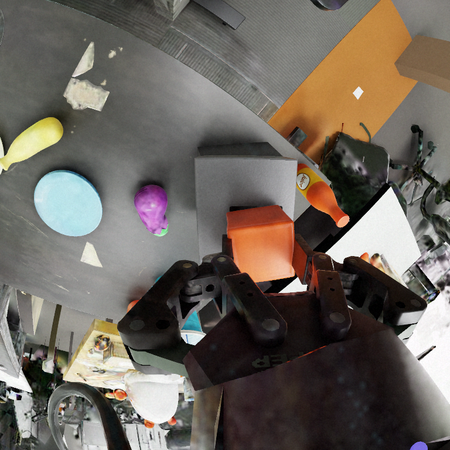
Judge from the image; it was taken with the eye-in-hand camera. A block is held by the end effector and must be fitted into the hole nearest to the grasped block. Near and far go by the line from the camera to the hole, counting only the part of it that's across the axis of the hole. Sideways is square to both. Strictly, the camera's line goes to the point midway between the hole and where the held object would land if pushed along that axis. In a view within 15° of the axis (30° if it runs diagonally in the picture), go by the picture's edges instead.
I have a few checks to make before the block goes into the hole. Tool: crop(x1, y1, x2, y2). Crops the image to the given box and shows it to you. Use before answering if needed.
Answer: crop(200, 180, 300, 280)
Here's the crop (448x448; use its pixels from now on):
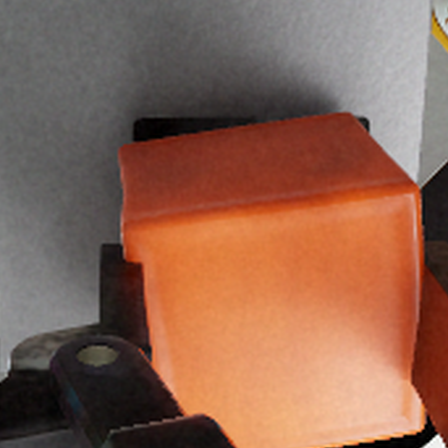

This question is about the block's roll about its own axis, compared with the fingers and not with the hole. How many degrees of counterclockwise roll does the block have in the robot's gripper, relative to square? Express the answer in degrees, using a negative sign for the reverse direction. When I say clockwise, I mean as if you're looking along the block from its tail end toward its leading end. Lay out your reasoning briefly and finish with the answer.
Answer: Across its leading end, its midline runs from x=131, y=250 to x=359, y=216
Square in the fingers, that would run from x=130, y=234 to x=359, y=232
So it's rolled about 8° counterclockwise
Final answer: +8

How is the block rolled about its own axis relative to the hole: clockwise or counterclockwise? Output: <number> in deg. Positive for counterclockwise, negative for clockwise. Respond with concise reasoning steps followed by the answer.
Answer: Across its leading end, its midline runs from x=131, y=250 to x=359, y=216
Matched to the hole, that would run from x=130, y=234 to x=359, y=232
So it's rolled about 8° counterclockwise
Final answer: +8
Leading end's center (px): x=246, y=233
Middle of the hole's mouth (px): x=248, y=228
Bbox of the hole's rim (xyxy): [130, 116, 371, 332]
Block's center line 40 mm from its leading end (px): x=278, y=324
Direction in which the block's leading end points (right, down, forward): [-0.01, -0.35, 0.94]
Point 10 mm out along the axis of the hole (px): x=255, y=246
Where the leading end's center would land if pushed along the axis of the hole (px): x=245, y=230
